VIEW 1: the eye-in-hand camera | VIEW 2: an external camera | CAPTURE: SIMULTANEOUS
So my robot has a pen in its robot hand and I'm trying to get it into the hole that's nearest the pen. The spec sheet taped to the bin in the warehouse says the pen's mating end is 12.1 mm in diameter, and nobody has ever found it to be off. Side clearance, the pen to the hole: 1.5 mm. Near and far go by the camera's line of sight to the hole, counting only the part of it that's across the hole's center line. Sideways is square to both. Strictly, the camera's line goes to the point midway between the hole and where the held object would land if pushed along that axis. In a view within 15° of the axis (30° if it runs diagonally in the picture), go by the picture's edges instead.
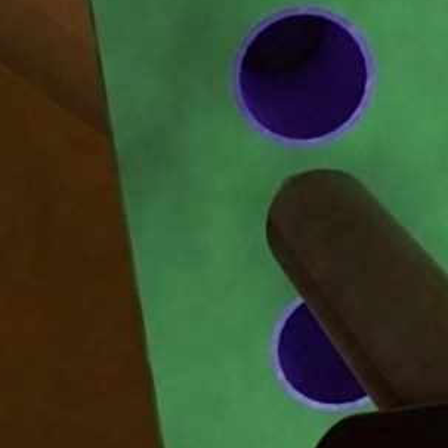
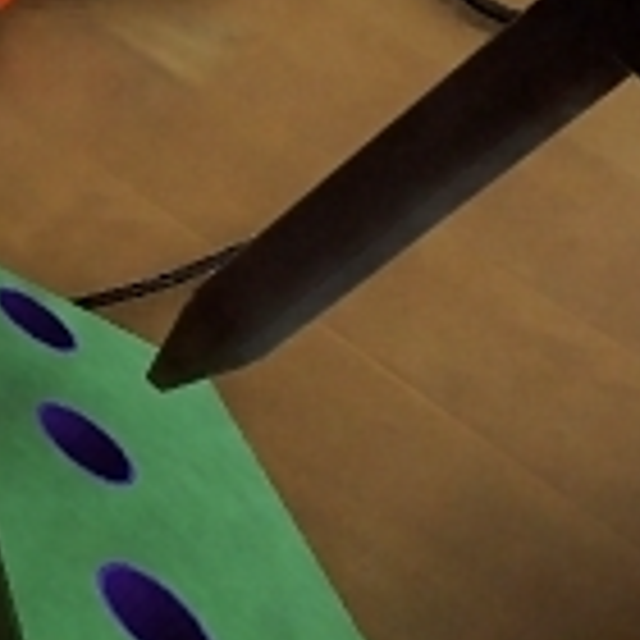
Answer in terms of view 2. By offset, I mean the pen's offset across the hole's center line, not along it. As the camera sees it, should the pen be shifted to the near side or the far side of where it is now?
the far side
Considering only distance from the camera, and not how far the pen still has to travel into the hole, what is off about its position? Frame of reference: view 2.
It is too close to the camera
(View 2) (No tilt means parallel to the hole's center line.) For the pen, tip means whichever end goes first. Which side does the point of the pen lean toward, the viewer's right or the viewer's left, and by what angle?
The viewer's left, 8.3°
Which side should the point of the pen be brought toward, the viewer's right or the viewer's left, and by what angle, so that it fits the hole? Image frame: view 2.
The viewer's right, 8.3°
